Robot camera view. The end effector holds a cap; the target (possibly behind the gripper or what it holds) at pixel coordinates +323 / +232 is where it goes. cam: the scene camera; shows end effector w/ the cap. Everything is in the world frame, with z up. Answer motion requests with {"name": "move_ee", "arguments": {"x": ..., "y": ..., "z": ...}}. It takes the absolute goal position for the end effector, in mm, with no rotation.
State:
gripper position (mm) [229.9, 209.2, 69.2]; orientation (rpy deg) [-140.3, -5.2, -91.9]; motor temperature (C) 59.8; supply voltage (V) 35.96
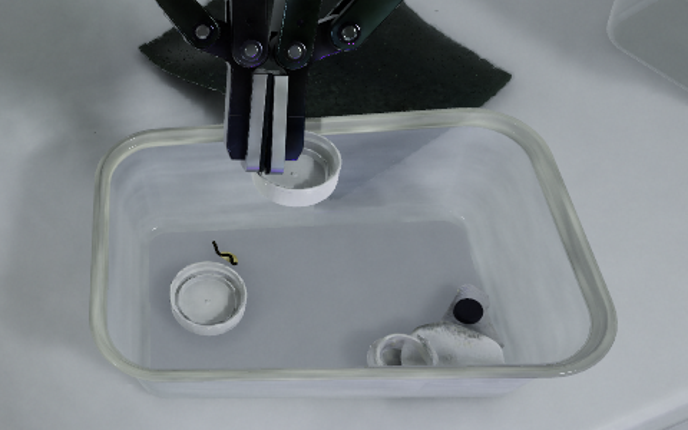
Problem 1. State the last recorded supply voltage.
35.96 V
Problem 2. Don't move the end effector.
{"name": "move_ee", "arguments": {"x": 229.9, "y": 209.2, "z": 69.2}}
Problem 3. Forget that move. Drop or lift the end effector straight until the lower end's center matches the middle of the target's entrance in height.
{"name": "move_ee", "arguments": {"x": 229.9, "y": 209.2, "z": 62.7}}
